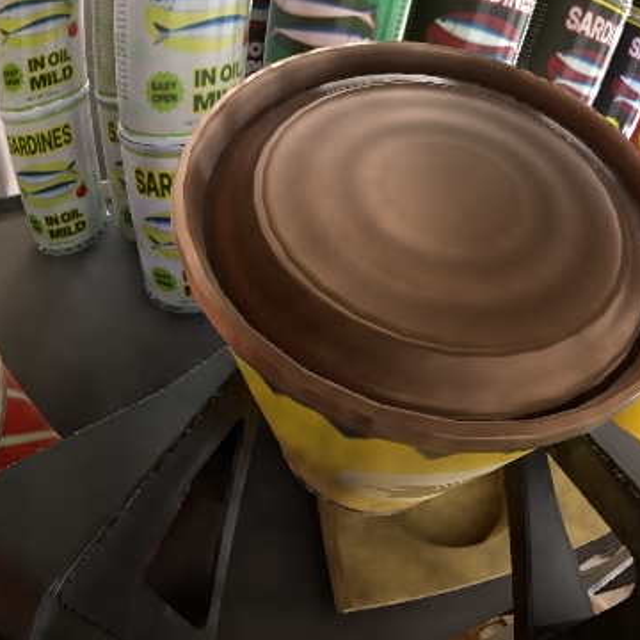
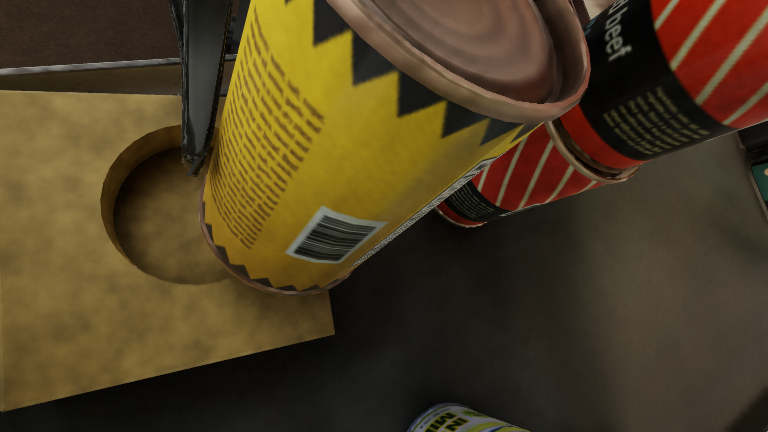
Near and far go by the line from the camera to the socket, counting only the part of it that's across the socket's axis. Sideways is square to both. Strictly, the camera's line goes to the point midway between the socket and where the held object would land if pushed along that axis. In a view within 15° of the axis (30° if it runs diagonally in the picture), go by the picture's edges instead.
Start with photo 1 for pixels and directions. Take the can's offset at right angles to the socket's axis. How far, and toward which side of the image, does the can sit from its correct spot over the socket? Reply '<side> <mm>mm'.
left 26.0mm
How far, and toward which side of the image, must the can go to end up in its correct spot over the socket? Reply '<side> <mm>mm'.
right 26.0mm
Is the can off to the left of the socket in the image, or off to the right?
It's off to the left.
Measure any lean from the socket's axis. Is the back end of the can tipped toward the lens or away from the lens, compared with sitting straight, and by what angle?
Toward the lens, 14°
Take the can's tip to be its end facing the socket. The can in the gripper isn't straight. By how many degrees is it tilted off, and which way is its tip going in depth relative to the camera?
14°, tip away from the camera
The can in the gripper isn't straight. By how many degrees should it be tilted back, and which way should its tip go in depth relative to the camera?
14°, tip toward the camera
